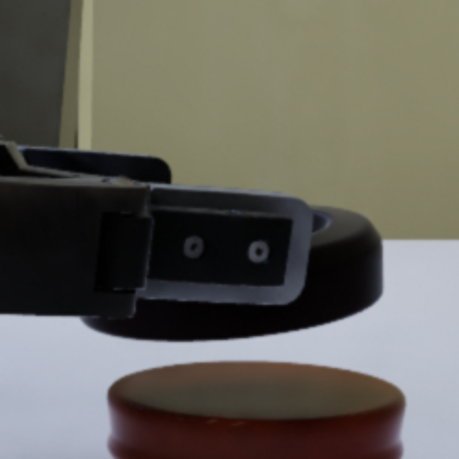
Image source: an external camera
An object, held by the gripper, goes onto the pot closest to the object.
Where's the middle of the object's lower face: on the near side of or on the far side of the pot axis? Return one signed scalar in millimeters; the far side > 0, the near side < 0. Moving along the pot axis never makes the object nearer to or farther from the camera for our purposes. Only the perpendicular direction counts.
-3.9
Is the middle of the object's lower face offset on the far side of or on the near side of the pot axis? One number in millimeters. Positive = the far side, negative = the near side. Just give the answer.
-3.9
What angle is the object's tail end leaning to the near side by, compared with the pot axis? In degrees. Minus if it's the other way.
2
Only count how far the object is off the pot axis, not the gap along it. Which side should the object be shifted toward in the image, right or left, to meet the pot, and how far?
Right, 5.8 mm
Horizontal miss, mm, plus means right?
-5.8 mm
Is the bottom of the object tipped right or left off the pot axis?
Right
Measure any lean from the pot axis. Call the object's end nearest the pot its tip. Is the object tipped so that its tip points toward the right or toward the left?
Its tip points toward the right.
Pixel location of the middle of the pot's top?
(256, 388)
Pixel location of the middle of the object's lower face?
(231, 306)
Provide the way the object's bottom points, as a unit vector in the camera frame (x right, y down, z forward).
[0.09, 0.98, 0.16]
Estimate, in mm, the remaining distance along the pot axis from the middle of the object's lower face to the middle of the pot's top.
18.7 mm
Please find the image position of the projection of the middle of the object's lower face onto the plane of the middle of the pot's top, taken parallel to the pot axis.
(229, 391)
